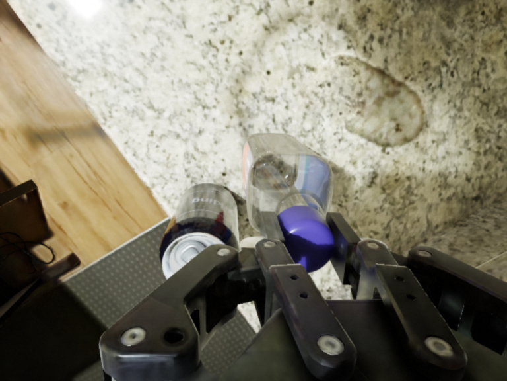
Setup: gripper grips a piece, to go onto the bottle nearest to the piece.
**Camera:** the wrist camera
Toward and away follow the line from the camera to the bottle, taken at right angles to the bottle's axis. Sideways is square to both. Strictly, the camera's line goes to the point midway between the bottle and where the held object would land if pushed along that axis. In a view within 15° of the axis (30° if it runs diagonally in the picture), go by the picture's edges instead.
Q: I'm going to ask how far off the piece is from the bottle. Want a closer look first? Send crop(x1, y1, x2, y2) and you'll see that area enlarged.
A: crop(250, 170, 350, 270)
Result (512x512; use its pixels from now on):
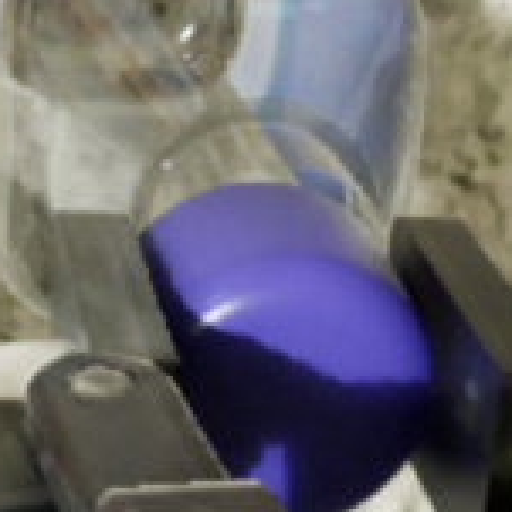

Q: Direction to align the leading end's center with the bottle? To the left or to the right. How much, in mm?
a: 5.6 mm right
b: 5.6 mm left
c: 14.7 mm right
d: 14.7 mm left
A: a

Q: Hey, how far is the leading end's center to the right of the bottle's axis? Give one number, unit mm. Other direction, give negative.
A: -5.6

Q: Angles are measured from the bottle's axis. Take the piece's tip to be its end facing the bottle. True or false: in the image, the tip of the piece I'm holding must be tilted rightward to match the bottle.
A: False

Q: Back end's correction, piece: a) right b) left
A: a

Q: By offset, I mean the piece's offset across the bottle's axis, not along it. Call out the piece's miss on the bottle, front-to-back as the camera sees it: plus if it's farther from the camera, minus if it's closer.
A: -3.1 mm

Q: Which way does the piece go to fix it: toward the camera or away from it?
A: Away from the camera, 3.1 mm.

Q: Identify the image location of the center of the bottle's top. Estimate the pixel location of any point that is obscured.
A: (281, 269)

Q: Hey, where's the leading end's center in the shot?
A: (247, 313)

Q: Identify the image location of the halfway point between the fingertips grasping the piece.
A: (251, 297)

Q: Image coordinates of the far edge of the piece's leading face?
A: (305, 422)

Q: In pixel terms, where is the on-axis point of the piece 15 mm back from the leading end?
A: (277, 387)

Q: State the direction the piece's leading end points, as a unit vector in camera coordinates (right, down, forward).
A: [-0.07, -0.36, 0.93]

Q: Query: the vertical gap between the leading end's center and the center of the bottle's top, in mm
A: 11.6

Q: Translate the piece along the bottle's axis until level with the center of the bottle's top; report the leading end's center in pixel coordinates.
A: (226, 270)
